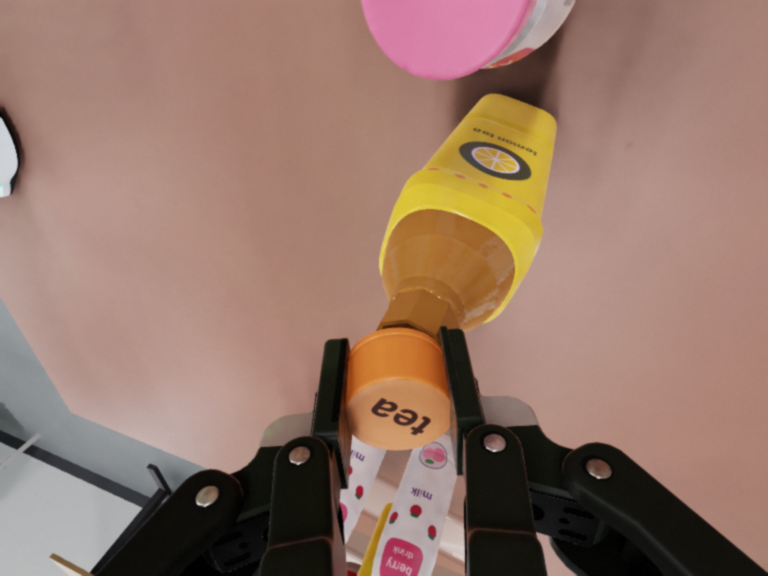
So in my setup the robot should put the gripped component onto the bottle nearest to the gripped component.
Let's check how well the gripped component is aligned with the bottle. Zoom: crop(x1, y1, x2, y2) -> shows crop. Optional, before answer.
crop(310, 300, 480, 470)
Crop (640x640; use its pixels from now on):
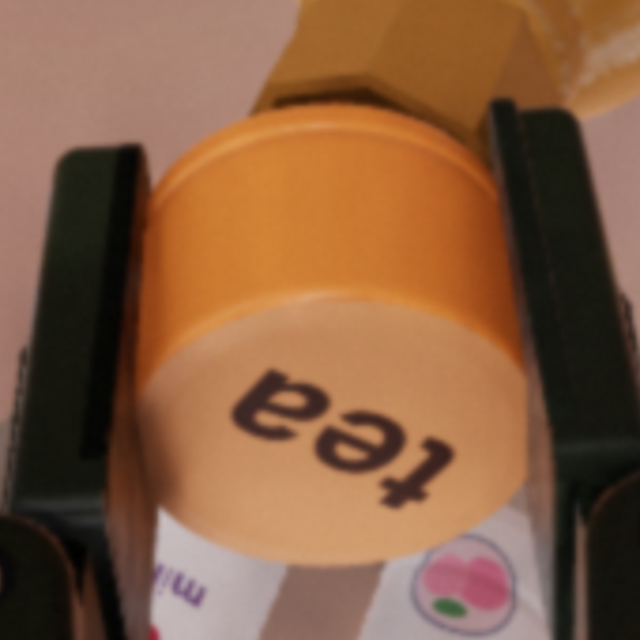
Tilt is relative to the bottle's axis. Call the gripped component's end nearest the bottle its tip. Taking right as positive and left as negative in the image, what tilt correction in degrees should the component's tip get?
20.3°
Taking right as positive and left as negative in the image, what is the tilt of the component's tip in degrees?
-20.3°
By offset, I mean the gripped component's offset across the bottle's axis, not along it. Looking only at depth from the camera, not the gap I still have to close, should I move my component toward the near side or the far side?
Toward the near side.
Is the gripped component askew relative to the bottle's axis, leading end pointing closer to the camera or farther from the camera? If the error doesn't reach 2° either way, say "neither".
Farther
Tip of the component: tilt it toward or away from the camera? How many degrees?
Toward, 8.0°
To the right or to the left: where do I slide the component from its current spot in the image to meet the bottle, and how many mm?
To the right, 1.5 mm
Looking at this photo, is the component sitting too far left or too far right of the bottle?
It's sitting too far left.
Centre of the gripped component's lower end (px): (324, 239)
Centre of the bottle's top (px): (368, 188)
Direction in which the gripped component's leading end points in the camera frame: [-0.01, -0.57, 0.82]
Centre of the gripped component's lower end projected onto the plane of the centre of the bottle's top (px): (349, 187)
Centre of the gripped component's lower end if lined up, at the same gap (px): (344, 239)
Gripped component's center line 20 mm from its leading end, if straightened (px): (234, 425)
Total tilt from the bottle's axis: 21.7°
